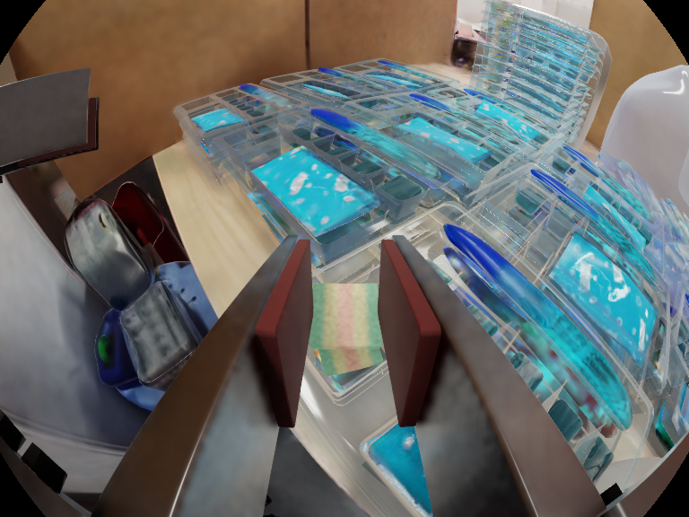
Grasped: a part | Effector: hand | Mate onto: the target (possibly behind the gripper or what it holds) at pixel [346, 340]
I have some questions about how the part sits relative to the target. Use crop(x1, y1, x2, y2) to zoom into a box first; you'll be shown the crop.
crop(290, 280, 450, 440)
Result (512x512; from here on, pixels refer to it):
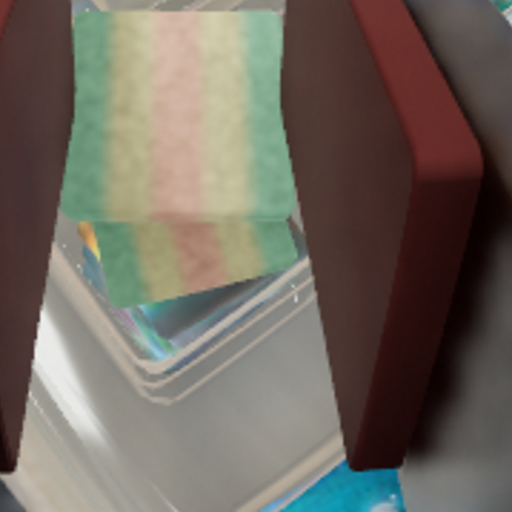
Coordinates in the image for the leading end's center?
[177, 118]
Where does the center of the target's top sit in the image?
[182, 194]
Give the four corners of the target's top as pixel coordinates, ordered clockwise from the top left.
[70, 128], [245, 90], [302, 260], [110, 307]
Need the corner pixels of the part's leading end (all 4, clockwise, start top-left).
[75, 23], [277, 23], [293, 222], [62, 223]
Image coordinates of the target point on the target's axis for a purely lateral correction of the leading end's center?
[184, 131]
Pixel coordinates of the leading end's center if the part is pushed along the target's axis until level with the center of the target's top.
[176, 182]
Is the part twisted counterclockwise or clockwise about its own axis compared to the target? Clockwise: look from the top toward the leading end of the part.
Clockwise
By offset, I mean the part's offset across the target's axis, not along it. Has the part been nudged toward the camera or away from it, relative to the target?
Away from it
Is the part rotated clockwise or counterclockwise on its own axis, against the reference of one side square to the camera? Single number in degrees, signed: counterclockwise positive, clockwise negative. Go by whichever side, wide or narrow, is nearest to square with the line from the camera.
2
